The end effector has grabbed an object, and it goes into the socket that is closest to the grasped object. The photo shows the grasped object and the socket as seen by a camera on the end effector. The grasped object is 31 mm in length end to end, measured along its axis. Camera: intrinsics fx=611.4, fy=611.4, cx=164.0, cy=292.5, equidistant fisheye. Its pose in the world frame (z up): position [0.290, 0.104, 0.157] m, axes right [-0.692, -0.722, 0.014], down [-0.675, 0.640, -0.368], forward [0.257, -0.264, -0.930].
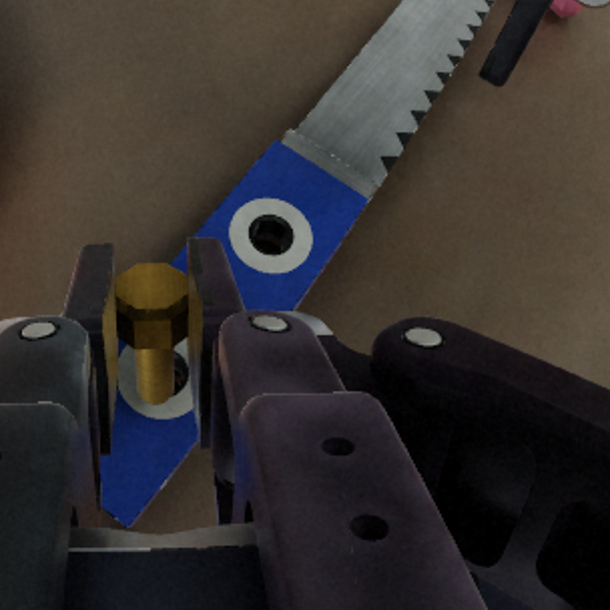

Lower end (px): (156, 394)
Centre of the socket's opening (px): (162, 372)
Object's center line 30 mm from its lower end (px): (151, 288)
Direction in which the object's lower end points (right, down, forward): [0.02, 0.76, 0.64]
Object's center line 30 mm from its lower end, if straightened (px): (156, 357)
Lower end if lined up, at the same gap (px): (162, 369)
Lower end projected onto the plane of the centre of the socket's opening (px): (156, 396)

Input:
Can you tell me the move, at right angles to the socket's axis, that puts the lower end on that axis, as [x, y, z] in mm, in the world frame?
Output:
[3.0, -4.9, 0.0]

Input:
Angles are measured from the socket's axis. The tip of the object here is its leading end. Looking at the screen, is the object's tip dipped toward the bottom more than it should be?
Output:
Yes

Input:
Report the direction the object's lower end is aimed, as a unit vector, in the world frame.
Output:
[-0.36, 0.31, -0.88]

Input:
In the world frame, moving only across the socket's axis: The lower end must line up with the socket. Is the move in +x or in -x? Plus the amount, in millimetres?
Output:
+x, 3.0 mm

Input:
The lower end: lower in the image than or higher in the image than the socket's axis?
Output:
Lower

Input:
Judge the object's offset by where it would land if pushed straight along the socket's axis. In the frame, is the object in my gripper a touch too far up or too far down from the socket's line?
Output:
down

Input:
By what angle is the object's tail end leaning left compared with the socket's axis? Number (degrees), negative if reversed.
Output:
2
